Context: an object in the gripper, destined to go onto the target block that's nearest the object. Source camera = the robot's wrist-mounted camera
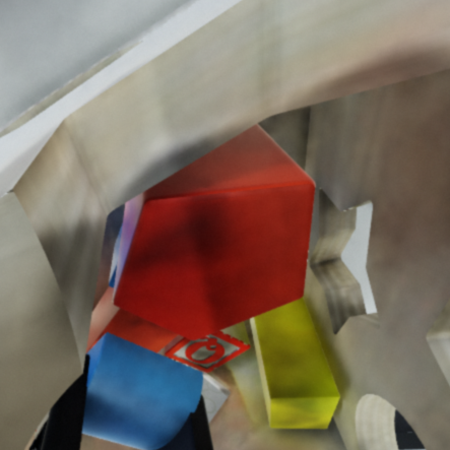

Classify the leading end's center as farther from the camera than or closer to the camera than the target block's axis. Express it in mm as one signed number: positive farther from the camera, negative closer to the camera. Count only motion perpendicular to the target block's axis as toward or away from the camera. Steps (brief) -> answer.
Leading end at (117, 381), target block at (122, 352)
Gap along the axis ≈ 36.0 mm
Pushed straight on, it lands at (125, 303)
Its miss has a component of 48.3 px closer to the camera
Scale that way ≈ 1.46 px/mm
Offset = 48.3 / 1.46 = 33.1 mm
=> -33.1
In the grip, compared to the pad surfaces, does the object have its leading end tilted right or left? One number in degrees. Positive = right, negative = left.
0
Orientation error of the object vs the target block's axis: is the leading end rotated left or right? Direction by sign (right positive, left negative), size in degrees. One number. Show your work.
Leading end at (117, 381)
10 mm back along its center line: (114, 412)
If it were straight, that would be at (115, 411)
The difference has a component of 0.5 px left
At about 3.4 px/mm, that's 0.5 / 3.4 = 0.1 mm
Its rear end leans asin(0.1 / 10) = 1° that way, so its leading end points right
=> 1
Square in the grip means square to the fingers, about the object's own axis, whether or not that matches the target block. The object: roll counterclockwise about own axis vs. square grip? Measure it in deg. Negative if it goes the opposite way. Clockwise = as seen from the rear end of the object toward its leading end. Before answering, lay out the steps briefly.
Across its leading end, its midline runs from (73, 365) to (157, 395)
Square in the fingers, that would run from (72, 367) to (159, 394)
So it's rolled about 4° clockwise
=> -4
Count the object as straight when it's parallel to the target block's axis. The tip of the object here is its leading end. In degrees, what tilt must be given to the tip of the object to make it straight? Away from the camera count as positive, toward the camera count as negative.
+4°
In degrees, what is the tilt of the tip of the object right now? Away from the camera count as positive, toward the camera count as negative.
-4°
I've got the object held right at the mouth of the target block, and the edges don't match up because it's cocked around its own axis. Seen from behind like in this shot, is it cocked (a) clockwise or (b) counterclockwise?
a
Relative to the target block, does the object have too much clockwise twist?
Yes.
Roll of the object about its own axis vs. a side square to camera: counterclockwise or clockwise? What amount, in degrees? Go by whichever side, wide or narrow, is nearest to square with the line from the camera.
Clockwise, 27°
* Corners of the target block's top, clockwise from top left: (125, 300), (187, 328), (120, 386), (73, 370)
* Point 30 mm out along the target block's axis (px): (116, 408)
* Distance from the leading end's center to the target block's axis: 33.0 mm
